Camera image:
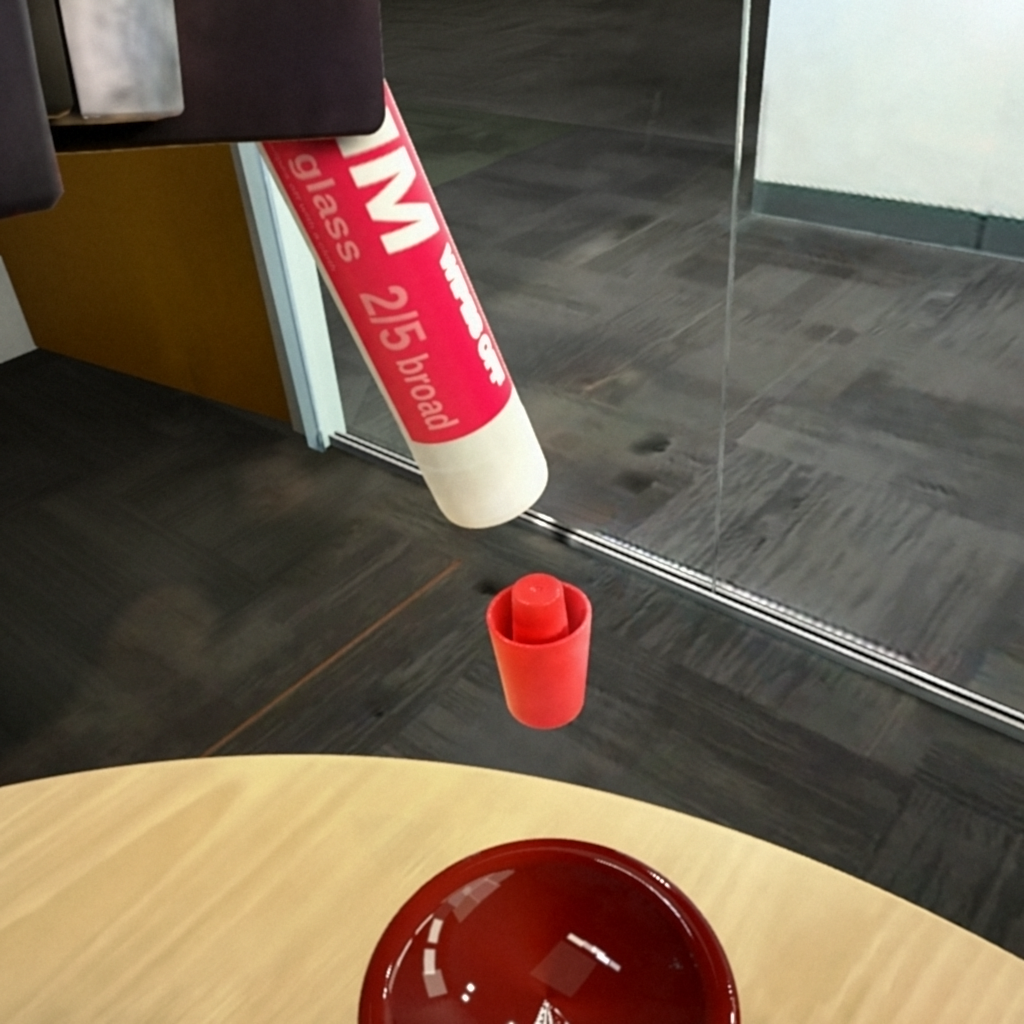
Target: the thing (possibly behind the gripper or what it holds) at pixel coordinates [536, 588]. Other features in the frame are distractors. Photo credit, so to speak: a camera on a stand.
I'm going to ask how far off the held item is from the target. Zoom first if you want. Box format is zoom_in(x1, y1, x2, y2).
zoom_in(300, 250, 730, 680)
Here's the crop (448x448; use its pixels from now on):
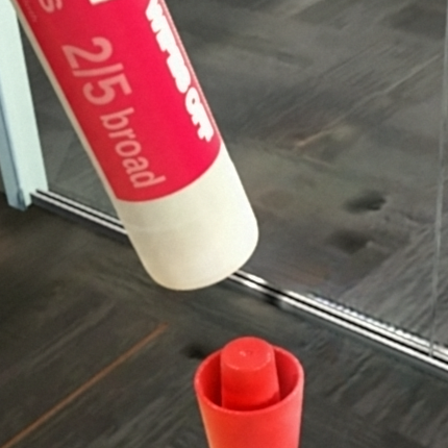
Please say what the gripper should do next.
Swing the held item's rear end 15 deg to the right and 7 deg away from the viewer, pivoting on its bottom. Shift the held item 6 mm to the right and 6 mm away from the viewer. Then push it straight on.
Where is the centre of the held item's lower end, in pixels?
(202, 248)
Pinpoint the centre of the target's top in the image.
(246, 352)
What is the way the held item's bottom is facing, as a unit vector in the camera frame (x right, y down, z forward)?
[0.32, 0.70, 0.63]
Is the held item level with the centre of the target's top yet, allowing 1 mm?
No
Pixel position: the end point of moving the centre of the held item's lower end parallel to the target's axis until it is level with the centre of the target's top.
(214, 377)
